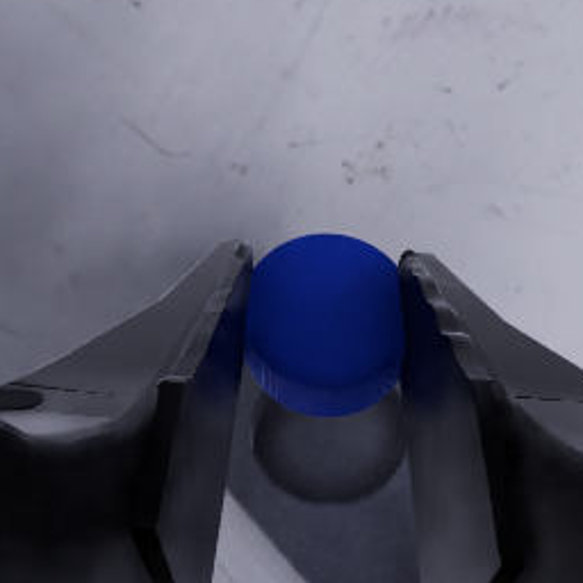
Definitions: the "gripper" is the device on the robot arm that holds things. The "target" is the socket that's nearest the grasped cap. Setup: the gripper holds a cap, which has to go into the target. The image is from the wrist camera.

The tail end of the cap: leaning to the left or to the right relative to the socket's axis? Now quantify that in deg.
right, 4°

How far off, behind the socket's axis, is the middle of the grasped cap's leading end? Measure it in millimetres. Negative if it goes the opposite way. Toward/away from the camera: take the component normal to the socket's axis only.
0.5

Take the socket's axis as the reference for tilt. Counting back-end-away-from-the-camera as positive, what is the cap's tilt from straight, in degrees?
-8 degrees

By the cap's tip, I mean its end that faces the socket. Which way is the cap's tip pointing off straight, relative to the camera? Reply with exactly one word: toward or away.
away

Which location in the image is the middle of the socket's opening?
[328, 424]

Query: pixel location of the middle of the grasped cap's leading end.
[325, 336]

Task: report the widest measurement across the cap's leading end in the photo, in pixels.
168 px

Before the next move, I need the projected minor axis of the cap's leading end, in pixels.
152 px

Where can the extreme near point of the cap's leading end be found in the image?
[330, 418]

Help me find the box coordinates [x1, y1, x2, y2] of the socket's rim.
[249, 356, 409, 504]

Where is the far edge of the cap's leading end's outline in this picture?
[321, 264]

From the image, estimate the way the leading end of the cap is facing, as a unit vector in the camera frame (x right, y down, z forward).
[0.00, 0.65, 0.76]

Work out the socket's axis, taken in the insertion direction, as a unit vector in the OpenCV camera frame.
[0.07, 0.75, 0.66]

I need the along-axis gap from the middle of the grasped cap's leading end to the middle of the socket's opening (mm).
30.6 mm

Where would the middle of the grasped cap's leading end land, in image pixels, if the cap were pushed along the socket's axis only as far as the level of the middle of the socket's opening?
[331, 422]
